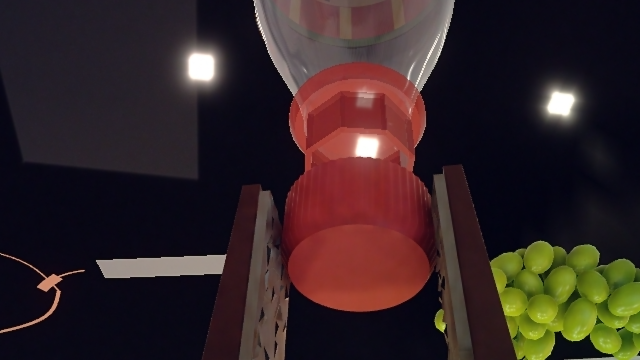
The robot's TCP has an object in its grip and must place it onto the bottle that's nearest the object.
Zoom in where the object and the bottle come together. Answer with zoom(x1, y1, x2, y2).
zoom(260, 100, 470, 310)
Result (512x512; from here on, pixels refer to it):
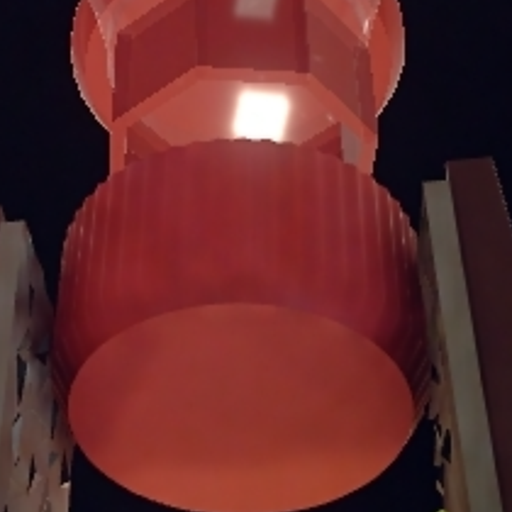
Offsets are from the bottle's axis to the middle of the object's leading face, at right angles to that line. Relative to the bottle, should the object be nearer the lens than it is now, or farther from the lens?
Nearer
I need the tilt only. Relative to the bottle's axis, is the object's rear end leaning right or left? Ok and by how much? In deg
1° left
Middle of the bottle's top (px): (240,170)
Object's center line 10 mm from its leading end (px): (239,358)
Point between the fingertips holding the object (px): (236,291)
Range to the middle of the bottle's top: 14.6 cm
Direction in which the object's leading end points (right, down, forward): [0.04, -0.70, 0.71]
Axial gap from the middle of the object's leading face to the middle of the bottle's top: 10 mm
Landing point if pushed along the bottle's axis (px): (238,187)
